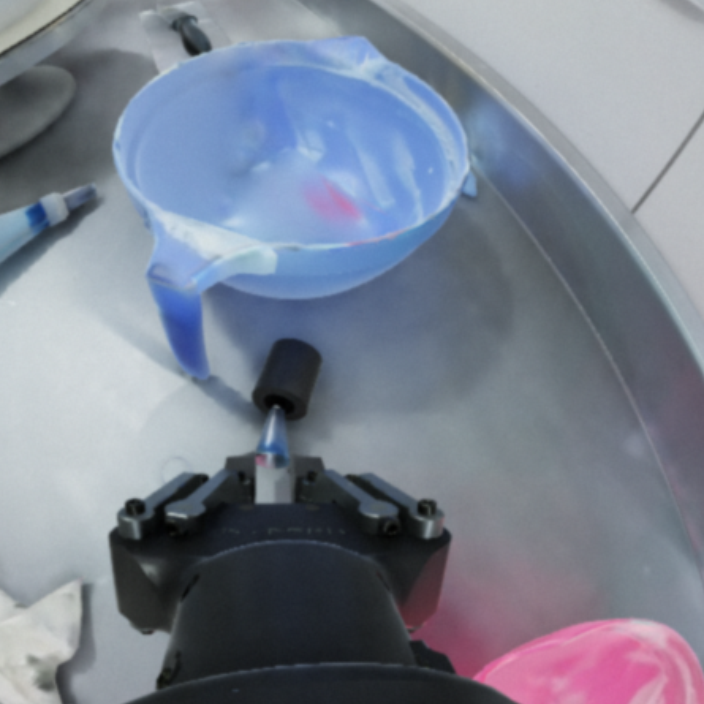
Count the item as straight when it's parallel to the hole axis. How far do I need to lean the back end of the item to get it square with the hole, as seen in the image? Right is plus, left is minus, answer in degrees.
-11.6°
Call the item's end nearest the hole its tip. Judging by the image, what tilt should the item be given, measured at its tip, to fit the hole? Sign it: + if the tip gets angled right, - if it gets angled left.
11.6°
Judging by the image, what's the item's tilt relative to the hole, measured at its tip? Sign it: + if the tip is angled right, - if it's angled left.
-11.6°
